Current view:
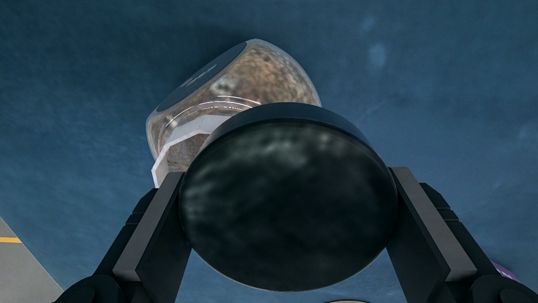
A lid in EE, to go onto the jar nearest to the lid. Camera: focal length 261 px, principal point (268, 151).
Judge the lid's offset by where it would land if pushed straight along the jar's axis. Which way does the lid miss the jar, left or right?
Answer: right

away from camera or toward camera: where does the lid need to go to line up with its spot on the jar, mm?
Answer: away from camera, 15.8 mm

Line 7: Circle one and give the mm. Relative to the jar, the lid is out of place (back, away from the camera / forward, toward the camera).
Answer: Forward, toward the camera, 15.8 mm

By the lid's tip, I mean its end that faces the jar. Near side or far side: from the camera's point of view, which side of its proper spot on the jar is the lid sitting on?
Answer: Near side

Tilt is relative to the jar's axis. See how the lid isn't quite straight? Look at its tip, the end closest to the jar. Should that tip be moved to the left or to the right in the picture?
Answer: Left

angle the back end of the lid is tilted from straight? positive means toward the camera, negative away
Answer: +7°
